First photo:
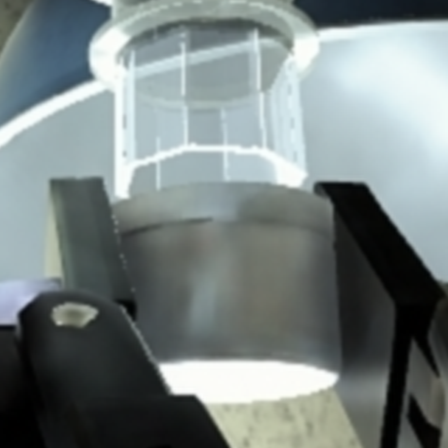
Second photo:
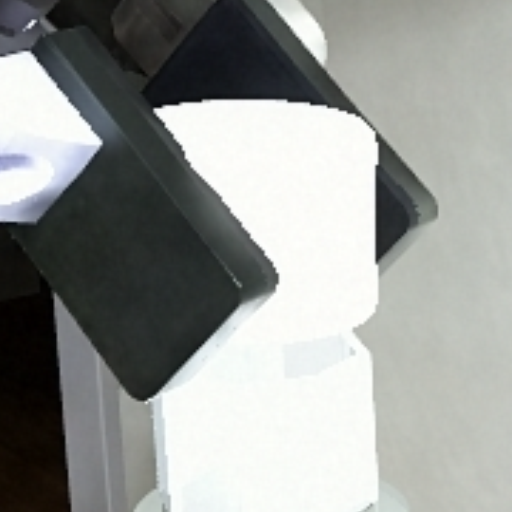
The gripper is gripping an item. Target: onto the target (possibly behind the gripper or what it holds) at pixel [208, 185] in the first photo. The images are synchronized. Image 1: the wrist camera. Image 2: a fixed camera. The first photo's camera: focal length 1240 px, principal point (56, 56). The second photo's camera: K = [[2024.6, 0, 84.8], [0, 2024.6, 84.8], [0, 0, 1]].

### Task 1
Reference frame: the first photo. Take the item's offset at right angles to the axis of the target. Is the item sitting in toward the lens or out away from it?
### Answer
in
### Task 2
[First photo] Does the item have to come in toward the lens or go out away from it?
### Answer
out
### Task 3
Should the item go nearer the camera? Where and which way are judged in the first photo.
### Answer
No
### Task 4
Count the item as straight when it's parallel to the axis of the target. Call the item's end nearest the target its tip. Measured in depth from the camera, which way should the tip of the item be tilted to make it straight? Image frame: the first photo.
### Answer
Away from the camera
